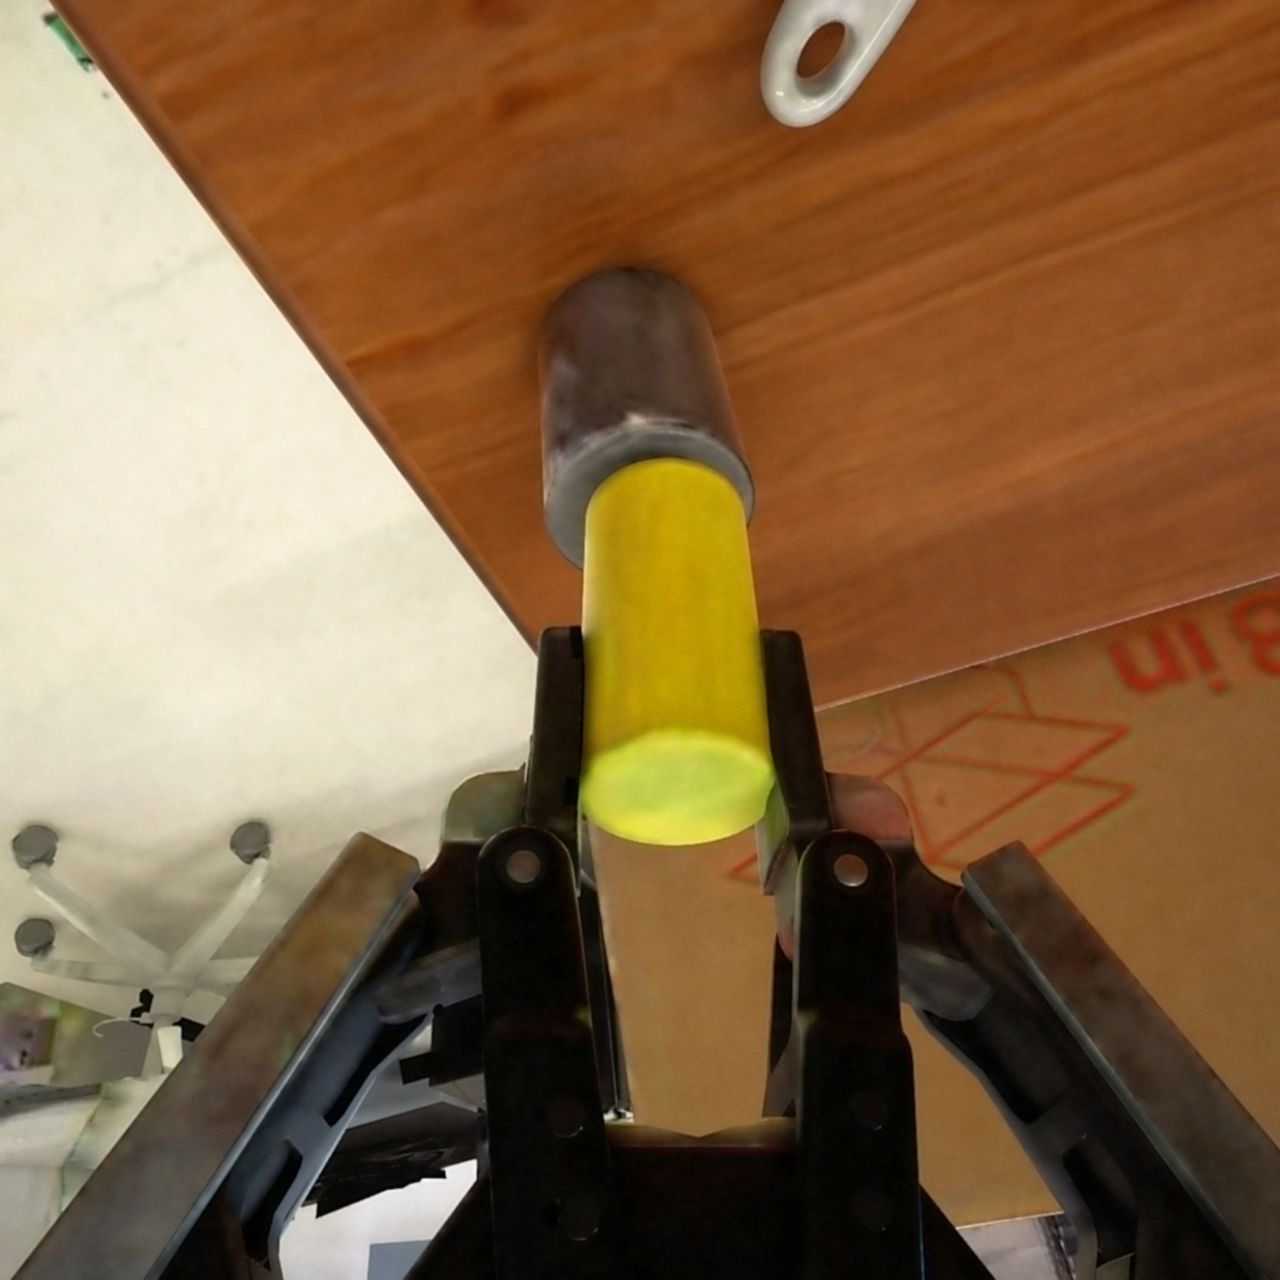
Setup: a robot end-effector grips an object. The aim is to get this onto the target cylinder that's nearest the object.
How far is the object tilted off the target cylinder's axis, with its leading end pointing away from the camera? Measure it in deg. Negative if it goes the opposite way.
-0.5
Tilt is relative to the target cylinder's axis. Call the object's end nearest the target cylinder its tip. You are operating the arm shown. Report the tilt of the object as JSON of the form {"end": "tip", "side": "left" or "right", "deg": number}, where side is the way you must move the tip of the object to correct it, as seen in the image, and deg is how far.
{"end": "tip", "side": "left", "deg": 4.8}
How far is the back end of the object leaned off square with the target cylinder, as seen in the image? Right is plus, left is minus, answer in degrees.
-4.8°
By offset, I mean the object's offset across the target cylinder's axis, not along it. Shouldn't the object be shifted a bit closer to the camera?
No
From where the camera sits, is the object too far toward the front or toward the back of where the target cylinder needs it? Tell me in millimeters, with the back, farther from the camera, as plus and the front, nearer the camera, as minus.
-9 mm
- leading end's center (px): x=664, y=518
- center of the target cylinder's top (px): x=650, y=513
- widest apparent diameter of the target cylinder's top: 212 px
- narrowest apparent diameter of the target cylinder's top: 161 px
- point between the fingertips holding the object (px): x=670, y=660
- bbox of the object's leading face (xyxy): [586, 456, 743, 573]
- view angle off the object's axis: 42.3°
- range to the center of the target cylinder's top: 19.2 cm
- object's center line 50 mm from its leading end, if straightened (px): x=701, y=734
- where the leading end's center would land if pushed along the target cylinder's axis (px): x=657, y=478
